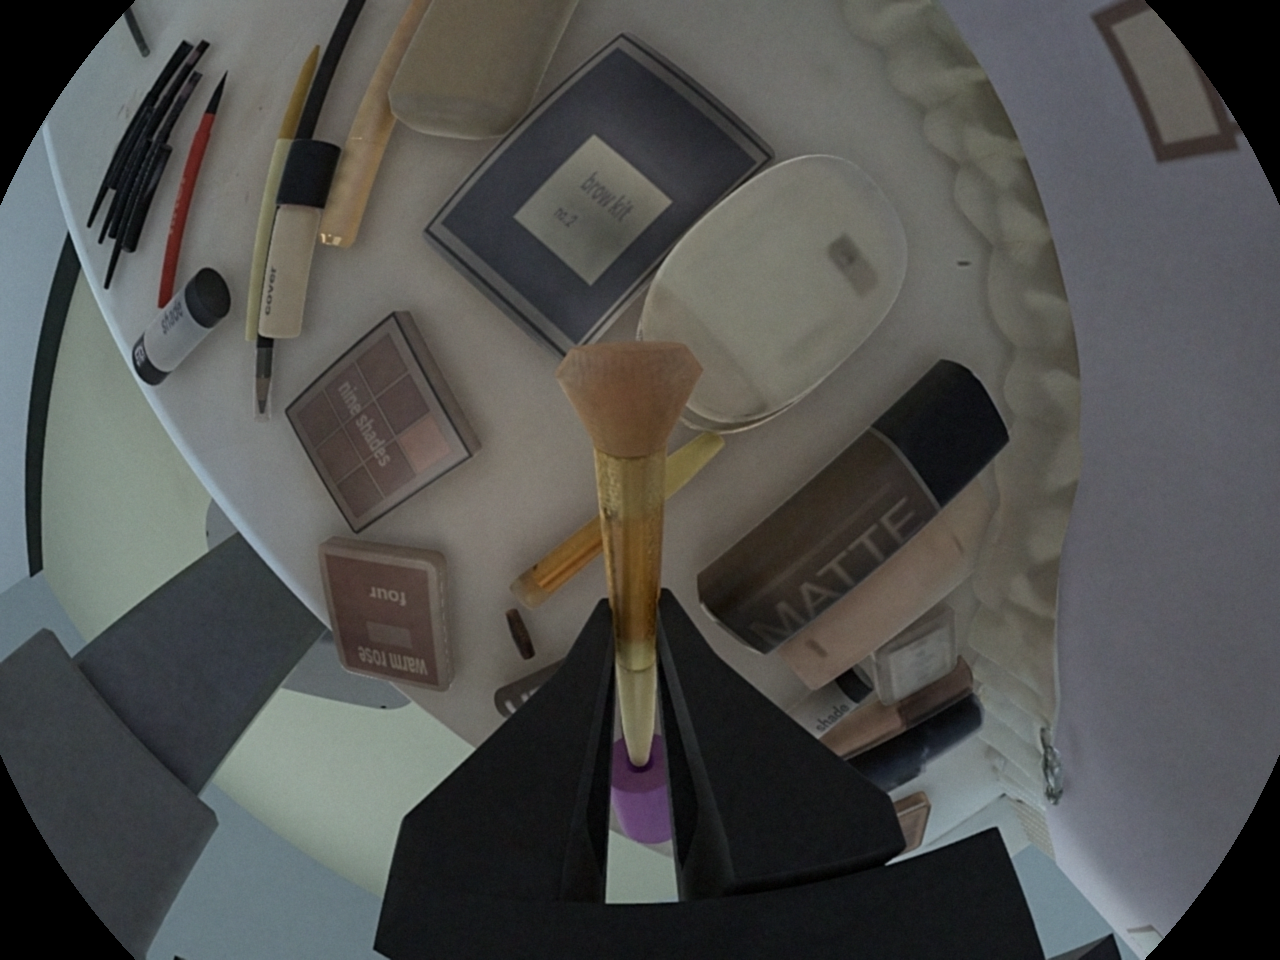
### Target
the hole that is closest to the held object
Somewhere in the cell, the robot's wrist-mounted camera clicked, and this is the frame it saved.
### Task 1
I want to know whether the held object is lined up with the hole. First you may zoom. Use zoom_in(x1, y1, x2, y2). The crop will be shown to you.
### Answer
zoom_in(570, 690, 700, 820)
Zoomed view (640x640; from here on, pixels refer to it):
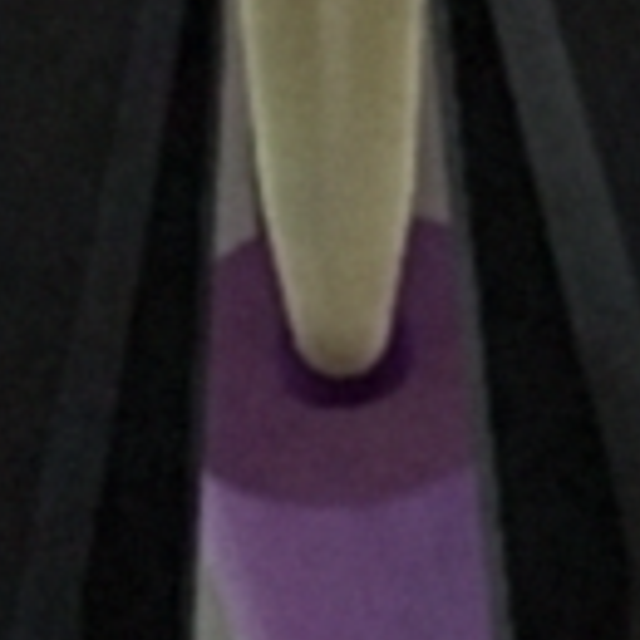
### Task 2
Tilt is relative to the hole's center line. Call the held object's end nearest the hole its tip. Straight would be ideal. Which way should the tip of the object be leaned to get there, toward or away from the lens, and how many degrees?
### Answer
Toward the lens, 18.6°
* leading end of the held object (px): [341, 339]
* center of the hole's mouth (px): [344, 351]
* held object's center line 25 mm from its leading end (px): [332, 223]
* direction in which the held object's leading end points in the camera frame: [0.03, 0.80, 0.59]
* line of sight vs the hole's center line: 38.4 degrees
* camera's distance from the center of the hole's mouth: 20.1 cm
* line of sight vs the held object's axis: 20.3 degrees
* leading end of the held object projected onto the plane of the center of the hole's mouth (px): [344, 352]
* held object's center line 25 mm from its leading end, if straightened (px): [292, 139]
